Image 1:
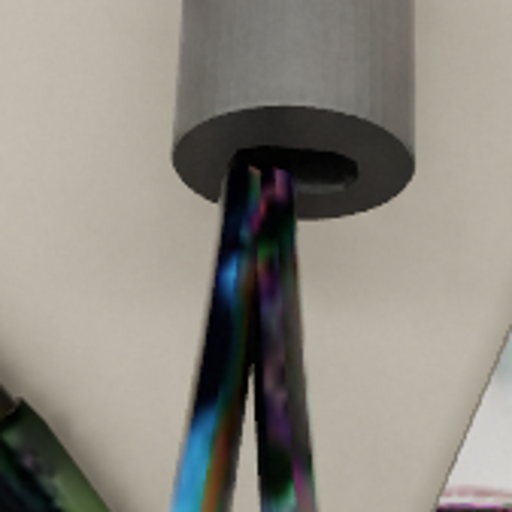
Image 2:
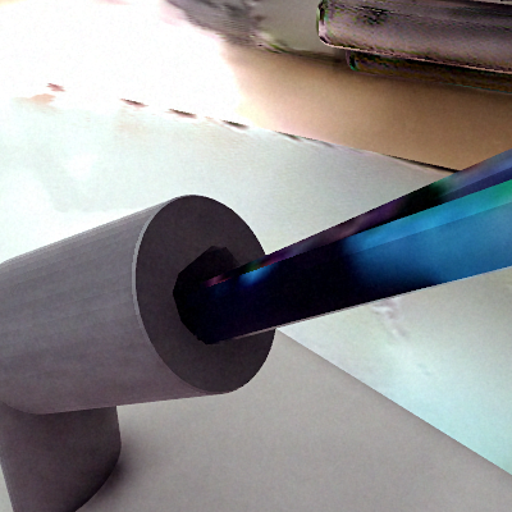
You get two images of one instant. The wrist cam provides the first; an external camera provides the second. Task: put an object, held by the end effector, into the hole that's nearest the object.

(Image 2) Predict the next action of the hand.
Swing the object's back end 5.4° toward the bottom of the picture and 2.3° further from the camera, pivoting on its leading end. Shift the object 3.9 mm toward the top of the picture and 4.1 mm further from the camera. Then push it straight in.
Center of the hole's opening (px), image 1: (293, 170)
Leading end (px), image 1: (259, 184)
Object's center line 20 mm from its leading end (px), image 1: (254, 298)
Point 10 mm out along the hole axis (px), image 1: (291, 229)
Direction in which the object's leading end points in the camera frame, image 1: [0.01, -0.94, 0.33]
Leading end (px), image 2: (209, 313)
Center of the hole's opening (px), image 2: (212, 291)
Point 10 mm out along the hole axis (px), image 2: (251, 282)
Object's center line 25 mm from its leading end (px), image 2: (308, 278)
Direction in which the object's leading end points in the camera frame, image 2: [-0.67, 0.29, 0.68]
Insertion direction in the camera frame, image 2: [-0.72, 0.20, 0.66]
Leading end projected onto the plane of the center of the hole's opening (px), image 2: (202, 315)
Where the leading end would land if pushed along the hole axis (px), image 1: (259, 173)
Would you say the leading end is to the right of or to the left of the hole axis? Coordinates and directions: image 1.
Left
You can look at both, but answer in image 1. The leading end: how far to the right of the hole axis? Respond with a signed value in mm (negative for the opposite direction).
-5.4
